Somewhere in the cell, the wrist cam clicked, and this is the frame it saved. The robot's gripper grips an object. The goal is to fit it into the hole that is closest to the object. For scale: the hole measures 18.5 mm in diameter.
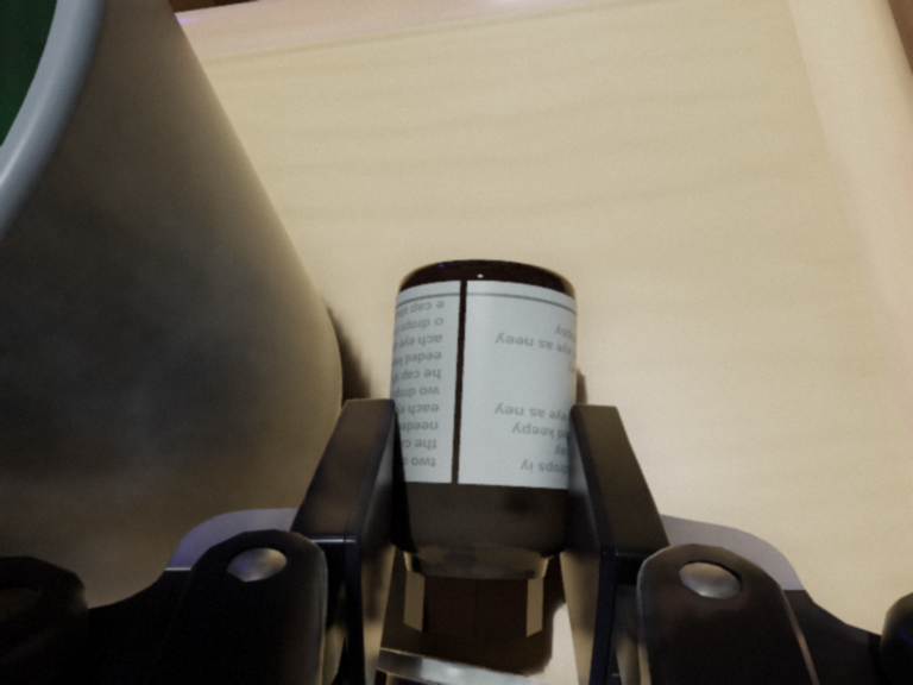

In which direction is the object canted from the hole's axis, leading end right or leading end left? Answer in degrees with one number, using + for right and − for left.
7.7
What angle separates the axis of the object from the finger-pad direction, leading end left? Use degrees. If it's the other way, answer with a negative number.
0.9
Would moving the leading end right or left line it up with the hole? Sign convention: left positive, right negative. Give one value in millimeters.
0.2
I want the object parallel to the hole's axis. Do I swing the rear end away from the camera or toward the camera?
Away
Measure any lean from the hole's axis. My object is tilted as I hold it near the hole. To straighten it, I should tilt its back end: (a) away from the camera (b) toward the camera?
a
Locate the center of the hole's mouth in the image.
x=464, y=665
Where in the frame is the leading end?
x=472, y=626
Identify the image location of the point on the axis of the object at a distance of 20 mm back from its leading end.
x=478, y=473
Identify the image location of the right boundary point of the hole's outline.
x=533, y=678
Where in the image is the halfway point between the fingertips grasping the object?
x=479, y=463
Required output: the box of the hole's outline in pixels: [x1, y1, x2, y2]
[396, 651, 533, 679]
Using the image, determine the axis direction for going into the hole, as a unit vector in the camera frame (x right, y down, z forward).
[-0.18, 0.92, -0.36]
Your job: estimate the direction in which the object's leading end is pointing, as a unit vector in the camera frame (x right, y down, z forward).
[-0.05, 0.98, -0.19]
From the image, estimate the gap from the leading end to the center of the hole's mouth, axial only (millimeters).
4.9
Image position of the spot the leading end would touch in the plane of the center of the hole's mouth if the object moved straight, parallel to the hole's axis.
x=466, y=665
